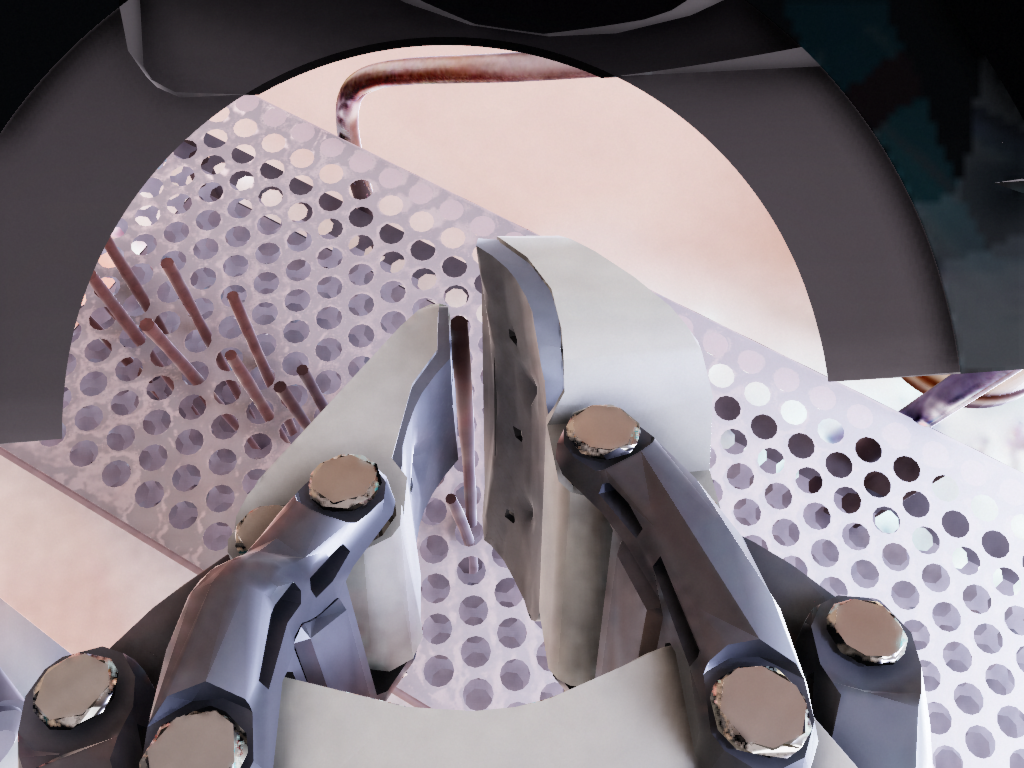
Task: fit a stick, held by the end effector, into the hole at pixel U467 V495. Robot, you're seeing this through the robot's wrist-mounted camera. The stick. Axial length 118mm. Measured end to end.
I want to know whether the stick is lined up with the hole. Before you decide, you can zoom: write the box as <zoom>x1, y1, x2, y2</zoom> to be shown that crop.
<zoom>400, 460, 530, 590</zoom>
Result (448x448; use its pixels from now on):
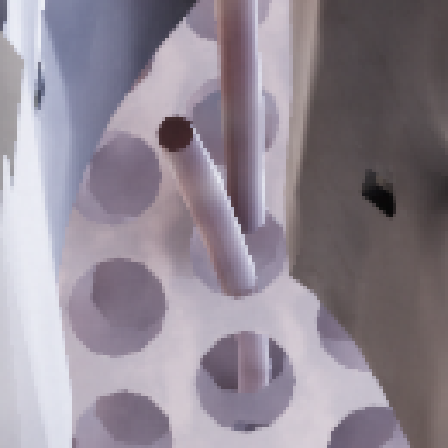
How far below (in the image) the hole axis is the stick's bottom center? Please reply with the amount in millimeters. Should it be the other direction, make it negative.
8.9
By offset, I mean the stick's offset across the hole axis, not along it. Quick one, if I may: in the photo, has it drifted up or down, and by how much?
Down, 8.9 mm
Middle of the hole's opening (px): (231, 121)
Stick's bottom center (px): (246, 214)
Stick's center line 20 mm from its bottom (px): (242, 145)
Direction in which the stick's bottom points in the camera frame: [-0.03, 0.40, 0.91]
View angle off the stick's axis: 15°
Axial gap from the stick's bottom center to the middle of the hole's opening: 4.1 mm
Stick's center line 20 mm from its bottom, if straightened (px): (243, 147)
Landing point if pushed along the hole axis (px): (246, 226)
